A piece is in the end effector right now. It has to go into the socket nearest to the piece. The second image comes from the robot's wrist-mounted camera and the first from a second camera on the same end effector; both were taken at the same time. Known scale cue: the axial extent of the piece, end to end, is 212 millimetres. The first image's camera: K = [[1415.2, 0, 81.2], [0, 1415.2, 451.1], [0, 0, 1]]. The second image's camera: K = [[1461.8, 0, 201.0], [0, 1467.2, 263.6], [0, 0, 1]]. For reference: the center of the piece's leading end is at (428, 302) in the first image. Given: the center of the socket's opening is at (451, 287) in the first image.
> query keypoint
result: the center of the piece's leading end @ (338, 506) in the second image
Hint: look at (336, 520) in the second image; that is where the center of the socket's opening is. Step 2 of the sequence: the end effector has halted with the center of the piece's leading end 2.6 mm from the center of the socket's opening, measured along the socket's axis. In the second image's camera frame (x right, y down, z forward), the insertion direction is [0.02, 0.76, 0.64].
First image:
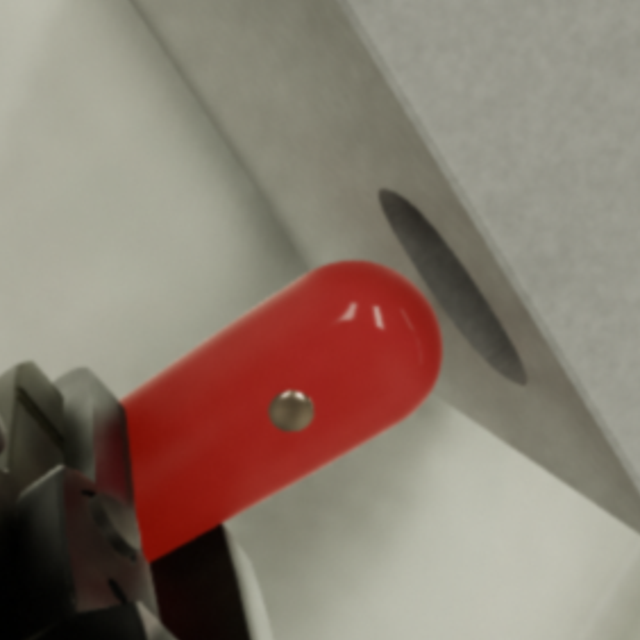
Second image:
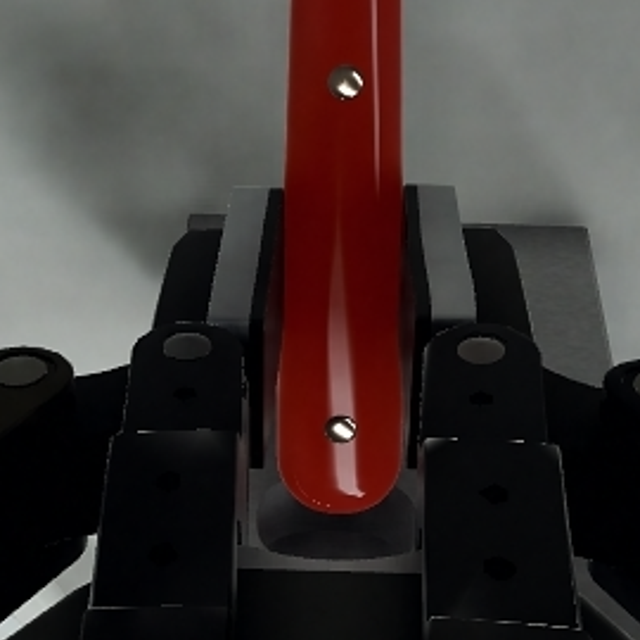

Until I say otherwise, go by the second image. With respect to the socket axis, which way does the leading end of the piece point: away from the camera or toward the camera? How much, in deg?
Toward, 17°
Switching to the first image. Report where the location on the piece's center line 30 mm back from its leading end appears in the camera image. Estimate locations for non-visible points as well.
(184, 452)
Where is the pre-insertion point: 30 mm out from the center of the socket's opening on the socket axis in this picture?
(209, 466)
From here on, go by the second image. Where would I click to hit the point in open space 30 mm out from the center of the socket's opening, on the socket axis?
(345, 376)
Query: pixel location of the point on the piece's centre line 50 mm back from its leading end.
(343, 190)
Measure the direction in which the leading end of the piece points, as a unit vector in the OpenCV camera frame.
[0.02, 0.92, 0.39]
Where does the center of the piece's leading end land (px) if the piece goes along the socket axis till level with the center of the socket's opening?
(337, 517)
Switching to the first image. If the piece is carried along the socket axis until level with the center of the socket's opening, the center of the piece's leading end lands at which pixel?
(449, 286)
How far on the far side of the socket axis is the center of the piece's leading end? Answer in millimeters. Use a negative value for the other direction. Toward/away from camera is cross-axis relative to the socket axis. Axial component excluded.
+0.4
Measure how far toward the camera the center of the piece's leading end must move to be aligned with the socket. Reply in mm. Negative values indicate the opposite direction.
+0.4
